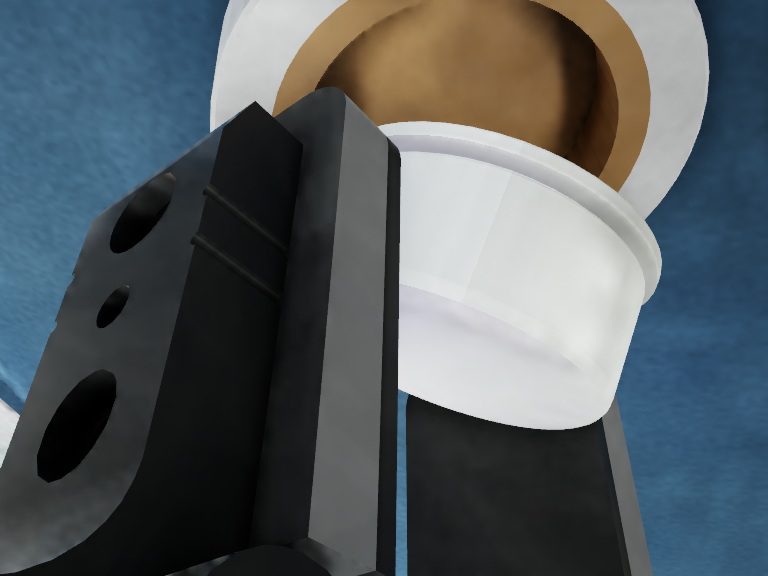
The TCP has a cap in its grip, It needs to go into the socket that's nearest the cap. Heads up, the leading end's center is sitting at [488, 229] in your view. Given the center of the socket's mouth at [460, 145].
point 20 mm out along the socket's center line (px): [492, 278]
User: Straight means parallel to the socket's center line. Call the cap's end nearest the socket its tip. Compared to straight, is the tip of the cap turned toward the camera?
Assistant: Yes
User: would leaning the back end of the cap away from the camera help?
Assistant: no
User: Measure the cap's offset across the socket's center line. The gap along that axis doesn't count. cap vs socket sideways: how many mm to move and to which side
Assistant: 0.7 mm, left
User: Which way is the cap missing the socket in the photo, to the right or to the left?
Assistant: It's missing it to the right.
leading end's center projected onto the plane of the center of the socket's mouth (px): [467, 144]
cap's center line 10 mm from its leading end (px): [452, 323]
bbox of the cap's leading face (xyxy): [332, 119, 661, 311]
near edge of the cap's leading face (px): [436, 119]
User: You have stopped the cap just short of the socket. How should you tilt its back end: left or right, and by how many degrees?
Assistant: Right, 30°
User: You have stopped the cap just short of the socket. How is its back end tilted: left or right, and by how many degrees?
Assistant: Left, 30°
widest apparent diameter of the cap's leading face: 346 px
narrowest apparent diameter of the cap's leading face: 161 px
